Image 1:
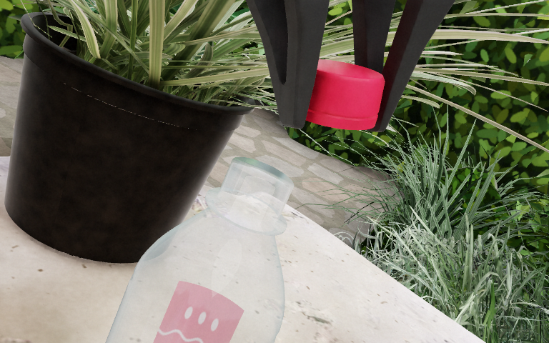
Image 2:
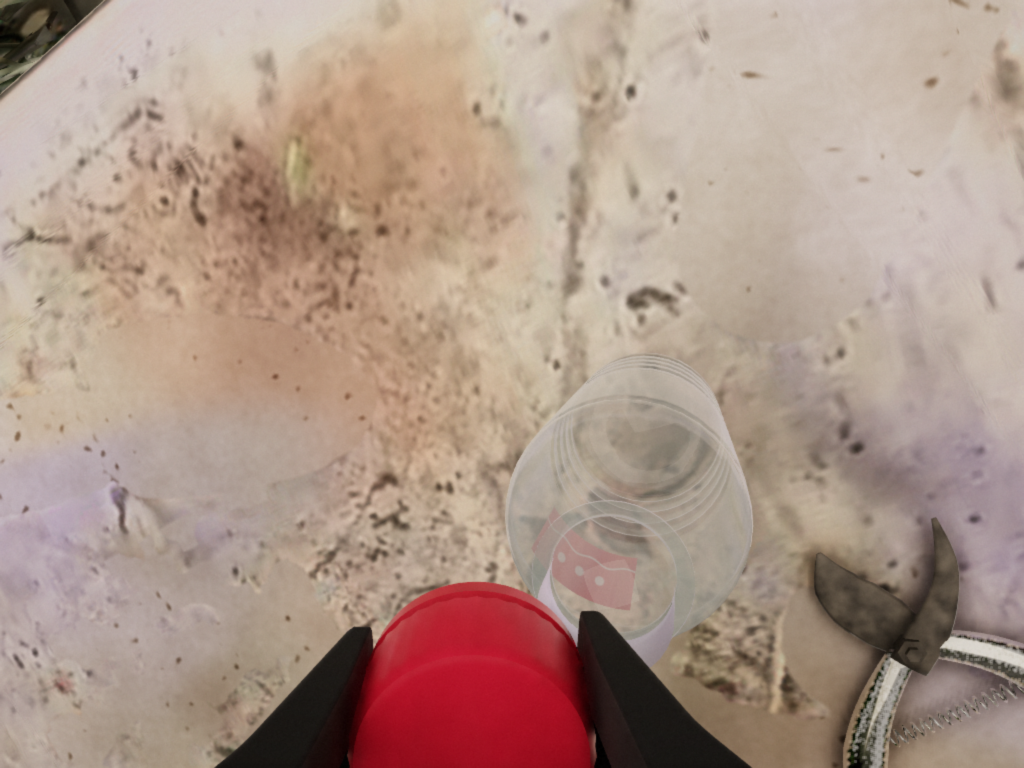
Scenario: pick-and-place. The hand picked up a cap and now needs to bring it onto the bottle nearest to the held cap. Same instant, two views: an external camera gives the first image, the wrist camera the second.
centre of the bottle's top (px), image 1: [263, 172]
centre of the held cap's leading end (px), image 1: [332, 116]
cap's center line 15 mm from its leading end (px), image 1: [340, 76]
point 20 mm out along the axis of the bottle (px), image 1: [284, 124]
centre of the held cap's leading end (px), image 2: [476, 681]
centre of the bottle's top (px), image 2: [603, 615]
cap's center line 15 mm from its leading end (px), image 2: [472, 749]
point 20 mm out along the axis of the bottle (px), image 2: [591, 671]
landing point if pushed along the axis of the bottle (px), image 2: [517, 600]
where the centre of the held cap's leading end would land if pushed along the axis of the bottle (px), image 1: [300, 183]
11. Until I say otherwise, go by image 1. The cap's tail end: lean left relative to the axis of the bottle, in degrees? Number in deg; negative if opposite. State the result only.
13
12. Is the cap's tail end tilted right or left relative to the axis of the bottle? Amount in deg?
left, 13 degrees
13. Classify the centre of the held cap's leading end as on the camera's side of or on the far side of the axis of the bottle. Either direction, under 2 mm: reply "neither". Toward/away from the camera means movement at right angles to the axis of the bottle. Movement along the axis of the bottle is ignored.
far side
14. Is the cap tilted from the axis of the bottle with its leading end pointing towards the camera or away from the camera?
away
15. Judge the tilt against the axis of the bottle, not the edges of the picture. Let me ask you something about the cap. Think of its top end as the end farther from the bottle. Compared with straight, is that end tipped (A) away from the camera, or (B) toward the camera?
B
